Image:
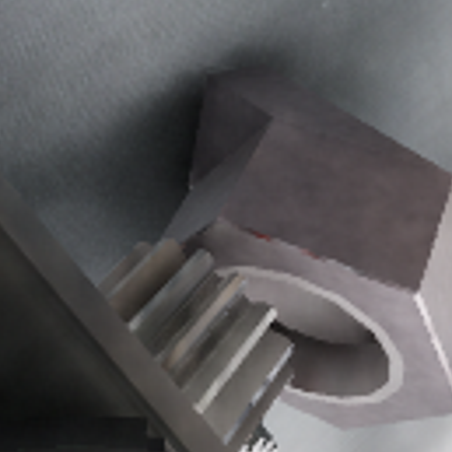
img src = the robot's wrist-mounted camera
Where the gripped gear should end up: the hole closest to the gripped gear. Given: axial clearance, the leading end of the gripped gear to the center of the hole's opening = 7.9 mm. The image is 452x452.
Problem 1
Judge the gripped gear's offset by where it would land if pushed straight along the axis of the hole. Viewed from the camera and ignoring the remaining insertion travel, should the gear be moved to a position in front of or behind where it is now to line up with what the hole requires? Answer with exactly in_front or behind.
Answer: behind
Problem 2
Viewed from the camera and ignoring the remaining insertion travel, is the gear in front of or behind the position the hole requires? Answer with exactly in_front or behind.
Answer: in_front
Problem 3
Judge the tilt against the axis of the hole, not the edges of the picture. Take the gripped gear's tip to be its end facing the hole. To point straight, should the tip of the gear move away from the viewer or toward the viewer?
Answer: toward
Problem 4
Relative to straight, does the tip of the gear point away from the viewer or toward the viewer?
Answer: away
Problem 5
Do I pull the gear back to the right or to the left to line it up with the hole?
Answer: right
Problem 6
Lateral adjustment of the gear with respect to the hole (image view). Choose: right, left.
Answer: Right
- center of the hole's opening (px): x=289, y=340
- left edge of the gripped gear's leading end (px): x=127, y=261
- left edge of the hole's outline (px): x=199, y=296
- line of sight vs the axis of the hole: 62°
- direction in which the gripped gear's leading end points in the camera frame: [0.60, -0.57, 0.56]
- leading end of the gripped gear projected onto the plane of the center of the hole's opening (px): x=221, y=289
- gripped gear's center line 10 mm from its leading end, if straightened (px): x=185, y=357
